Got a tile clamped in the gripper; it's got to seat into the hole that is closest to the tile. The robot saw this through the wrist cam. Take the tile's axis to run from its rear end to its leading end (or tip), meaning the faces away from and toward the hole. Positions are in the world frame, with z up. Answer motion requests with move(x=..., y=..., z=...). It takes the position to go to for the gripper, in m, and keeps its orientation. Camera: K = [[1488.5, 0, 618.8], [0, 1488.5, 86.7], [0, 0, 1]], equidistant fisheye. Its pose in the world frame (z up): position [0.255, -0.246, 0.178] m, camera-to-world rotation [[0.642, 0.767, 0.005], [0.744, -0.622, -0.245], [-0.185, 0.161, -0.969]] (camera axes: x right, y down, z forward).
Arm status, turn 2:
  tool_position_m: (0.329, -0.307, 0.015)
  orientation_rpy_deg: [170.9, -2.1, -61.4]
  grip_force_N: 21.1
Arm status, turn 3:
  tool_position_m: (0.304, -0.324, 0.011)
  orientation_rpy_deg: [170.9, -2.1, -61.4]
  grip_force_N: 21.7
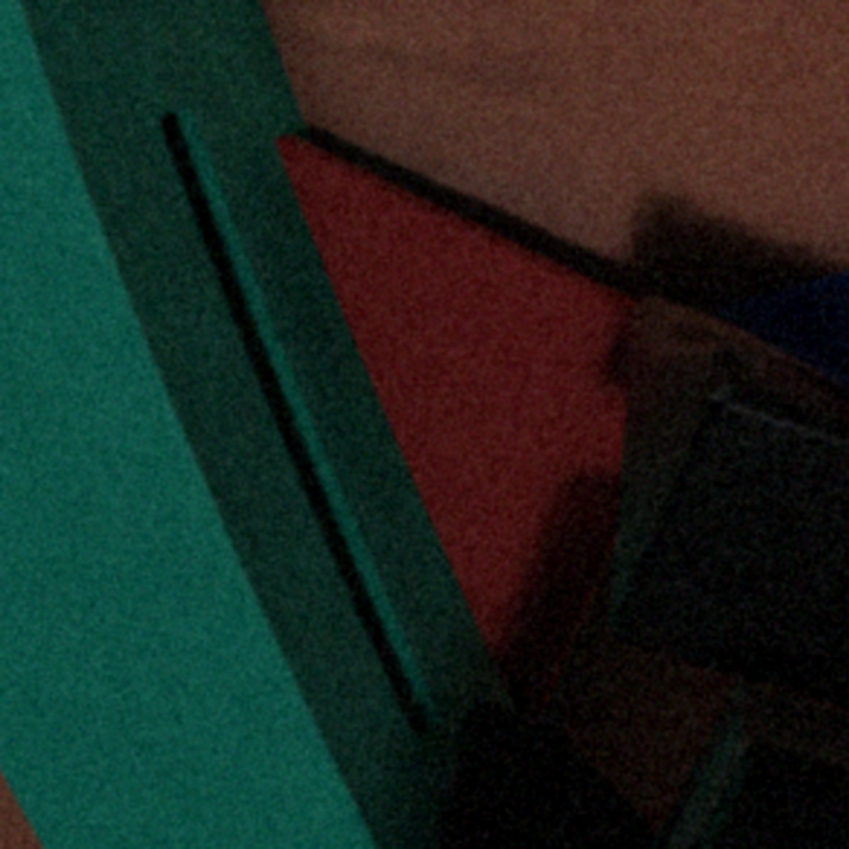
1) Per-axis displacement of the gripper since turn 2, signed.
(-0.025, -0.017, -0.004)
